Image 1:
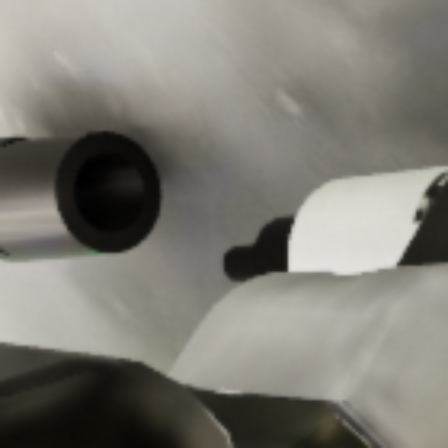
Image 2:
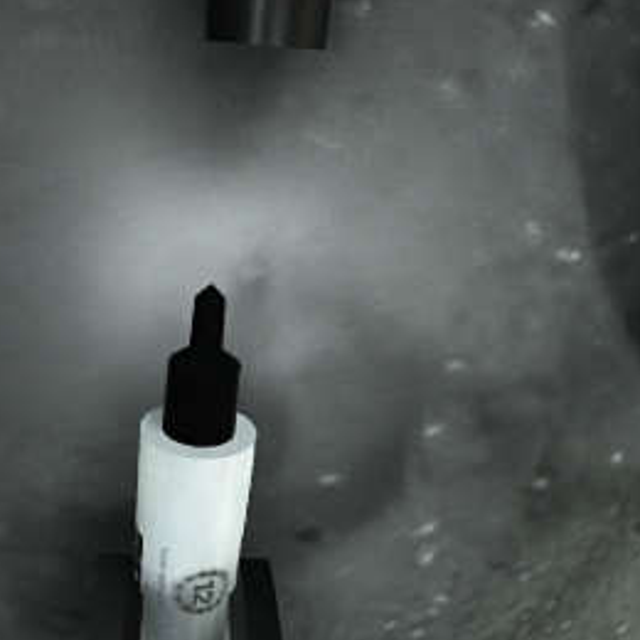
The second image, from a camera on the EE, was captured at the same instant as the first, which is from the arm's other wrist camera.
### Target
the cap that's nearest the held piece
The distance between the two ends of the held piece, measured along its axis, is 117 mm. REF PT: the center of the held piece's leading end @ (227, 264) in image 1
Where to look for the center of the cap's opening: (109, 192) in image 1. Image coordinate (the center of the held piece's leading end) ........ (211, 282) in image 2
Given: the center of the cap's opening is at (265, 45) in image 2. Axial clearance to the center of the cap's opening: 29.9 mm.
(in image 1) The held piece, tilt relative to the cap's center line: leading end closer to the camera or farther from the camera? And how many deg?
Closer, 1 degree
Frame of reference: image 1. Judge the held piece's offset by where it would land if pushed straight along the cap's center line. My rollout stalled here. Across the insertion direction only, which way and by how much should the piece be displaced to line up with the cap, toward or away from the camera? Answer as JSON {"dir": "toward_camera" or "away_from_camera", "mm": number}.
{"dir": "away_from_camera", "mm": 2}
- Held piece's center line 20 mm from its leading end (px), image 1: (346, 260)
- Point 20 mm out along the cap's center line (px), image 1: (190, 183)
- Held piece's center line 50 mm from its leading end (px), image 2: (183, 589)
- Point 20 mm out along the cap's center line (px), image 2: (252, 195)
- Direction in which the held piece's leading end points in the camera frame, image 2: [0.08, -0.96, -0.27]
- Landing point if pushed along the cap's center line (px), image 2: (230, 42)
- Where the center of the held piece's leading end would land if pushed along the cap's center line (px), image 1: (99, 265)
